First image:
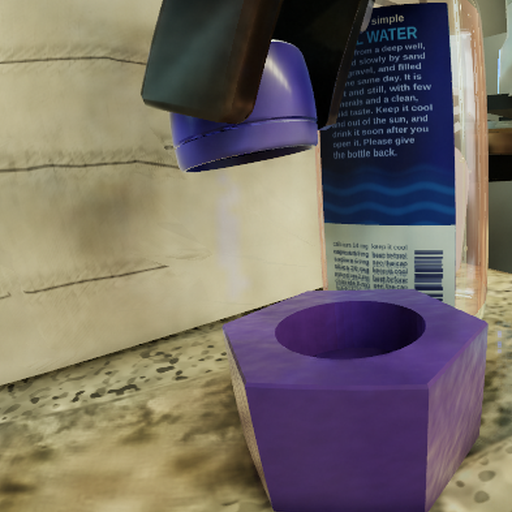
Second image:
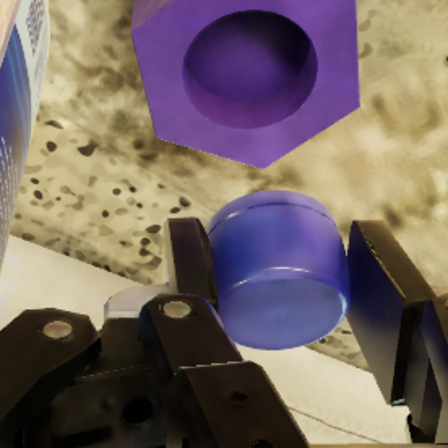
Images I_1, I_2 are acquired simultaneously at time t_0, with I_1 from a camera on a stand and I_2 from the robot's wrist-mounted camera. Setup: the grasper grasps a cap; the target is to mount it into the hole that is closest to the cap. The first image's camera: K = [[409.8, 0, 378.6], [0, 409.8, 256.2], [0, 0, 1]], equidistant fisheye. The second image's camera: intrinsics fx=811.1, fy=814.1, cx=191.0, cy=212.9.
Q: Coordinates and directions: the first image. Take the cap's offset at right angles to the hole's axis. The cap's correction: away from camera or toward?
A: Toward the camera.

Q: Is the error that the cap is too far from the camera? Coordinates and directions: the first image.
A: Yes

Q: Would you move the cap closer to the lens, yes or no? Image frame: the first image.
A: Yes

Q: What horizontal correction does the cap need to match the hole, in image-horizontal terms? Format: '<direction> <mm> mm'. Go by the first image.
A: right 18.8 mm

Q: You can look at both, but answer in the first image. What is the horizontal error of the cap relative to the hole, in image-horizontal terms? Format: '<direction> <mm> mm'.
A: left 18.8 mm

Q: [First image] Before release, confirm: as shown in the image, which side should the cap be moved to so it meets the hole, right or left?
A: Right

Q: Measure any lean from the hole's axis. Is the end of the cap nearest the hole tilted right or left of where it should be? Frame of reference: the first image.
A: right

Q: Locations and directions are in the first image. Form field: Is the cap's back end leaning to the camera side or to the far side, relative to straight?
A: The back end leans 2° to the far side.
